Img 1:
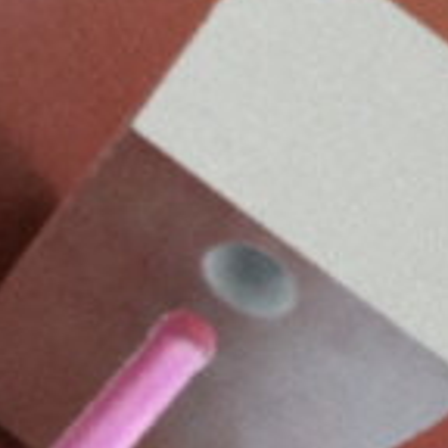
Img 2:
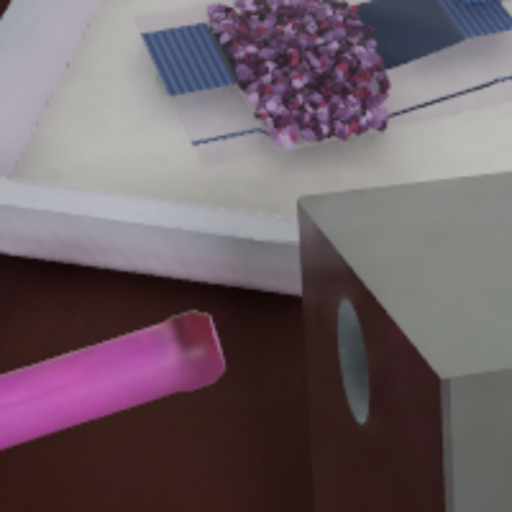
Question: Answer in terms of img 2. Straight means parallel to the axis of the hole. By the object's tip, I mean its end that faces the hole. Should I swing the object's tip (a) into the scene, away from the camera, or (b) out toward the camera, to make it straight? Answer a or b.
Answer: a
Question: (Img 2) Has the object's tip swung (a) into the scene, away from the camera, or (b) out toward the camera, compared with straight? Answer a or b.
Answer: b
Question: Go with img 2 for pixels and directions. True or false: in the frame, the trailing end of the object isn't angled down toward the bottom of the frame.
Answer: False
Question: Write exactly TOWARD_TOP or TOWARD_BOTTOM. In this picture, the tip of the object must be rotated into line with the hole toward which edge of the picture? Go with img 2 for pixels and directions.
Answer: TOWARD_BOTTOM
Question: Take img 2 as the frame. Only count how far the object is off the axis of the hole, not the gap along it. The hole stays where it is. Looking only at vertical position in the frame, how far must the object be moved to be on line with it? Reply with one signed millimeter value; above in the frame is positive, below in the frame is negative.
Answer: -4 mm
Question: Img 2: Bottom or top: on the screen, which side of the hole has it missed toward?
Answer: top
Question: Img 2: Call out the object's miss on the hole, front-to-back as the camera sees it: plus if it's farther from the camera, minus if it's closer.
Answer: +2 mm
